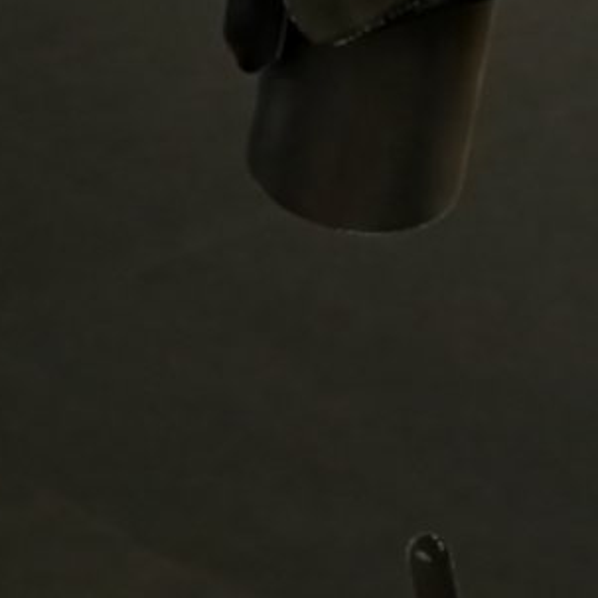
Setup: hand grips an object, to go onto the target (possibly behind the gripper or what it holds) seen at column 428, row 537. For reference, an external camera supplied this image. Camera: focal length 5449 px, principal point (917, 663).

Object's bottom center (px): (352, 173)
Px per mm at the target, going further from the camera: 8.1
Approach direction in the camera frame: [-0.03, 0.87, 0.50]
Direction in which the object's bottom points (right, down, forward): [-0.21, 0.76, 0.61]
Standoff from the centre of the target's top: 25 mm
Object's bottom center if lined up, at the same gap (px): (422, 162)
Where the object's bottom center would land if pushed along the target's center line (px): (361, 549)
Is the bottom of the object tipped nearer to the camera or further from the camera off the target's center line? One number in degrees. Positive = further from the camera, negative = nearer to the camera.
+9.5
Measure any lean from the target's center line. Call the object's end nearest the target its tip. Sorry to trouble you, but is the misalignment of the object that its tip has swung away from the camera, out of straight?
Yes
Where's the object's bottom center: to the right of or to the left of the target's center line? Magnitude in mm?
4 mm left
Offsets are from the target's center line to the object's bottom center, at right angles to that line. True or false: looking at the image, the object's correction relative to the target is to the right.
True
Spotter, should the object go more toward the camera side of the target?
No
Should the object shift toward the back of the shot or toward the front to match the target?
Toward the back
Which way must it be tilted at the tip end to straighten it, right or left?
right
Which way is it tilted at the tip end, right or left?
left
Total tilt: 13.2°
